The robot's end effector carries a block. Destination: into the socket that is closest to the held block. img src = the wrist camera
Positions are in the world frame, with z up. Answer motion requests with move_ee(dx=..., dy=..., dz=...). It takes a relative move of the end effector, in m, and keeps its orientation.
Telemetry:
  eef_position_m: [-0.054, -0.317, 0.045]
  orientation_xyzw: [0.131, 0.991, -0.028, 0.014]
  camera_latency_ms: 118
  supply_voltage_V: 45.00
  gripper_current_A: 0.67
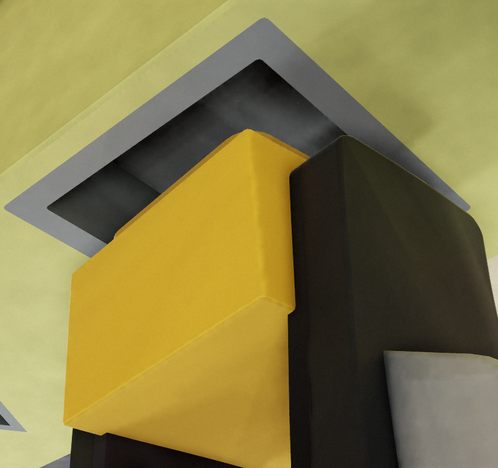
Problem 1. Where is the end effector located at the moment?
[-0.054, -0.317, 0.045]
